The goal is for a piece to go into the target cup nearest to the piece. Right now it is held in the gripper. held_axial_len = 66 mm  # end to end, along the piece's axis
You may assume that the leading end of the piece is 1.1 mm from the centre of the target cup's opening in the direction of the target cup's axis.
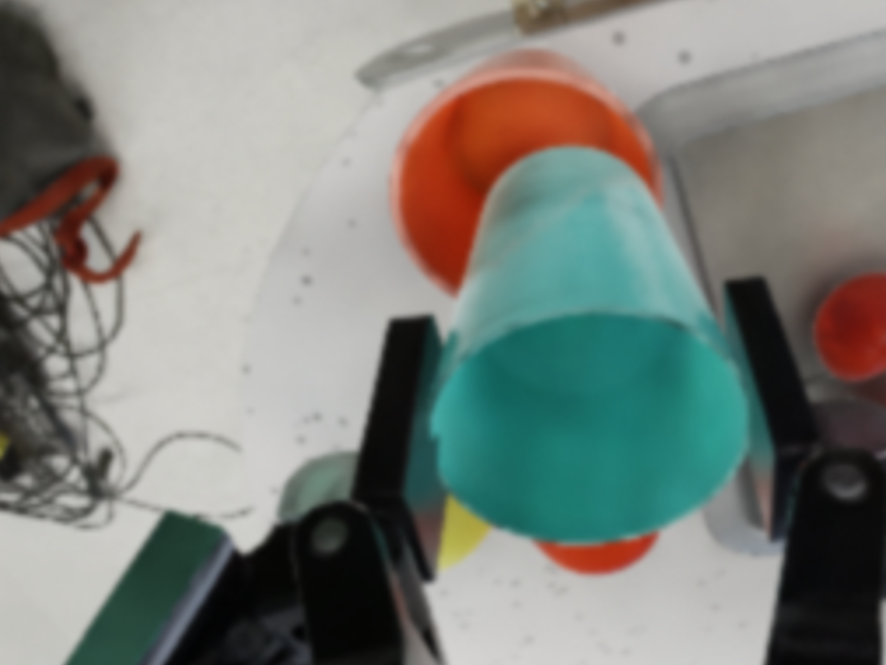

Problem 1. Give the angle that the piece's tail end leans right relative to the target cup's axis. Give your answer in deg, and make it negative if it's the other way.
1
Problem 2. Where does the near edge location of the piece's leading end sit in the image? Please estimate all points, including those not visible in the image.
(569, 143)
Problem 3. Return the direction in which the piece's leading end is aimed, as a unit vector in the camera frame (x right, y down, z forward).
[-0.06, -0.45, 0.89]
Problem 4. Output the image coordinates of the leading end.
(569, 223)
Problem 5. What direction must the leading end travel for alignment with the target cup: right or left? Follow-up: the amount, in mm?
left, 9.0 mm
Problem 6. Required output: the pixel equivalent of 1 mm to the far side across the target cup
4.3
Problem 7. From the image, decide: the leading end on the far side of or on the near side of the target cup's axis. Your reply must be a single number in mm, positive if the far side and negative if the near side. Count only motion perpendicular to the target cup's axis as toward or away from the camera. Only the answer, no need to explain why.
4.7
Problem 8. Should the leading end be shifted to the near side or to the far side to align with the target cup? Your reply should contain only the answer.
near side
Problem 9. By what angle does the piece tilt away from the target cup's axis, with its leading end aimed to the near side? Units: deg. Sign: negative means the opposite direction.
2
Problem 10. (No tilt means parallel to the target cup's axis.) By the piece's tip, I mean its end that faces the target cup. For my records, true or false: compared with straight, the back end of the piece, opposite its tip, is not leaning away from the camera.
False
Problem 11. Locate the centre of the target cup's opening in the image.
(525, 201)
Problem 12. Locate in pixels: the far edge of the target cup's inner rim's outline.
(528, 310)
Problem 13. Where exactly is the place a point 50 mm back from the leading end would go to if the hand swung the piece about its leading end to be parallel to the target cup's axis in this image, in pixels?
(578, 364)
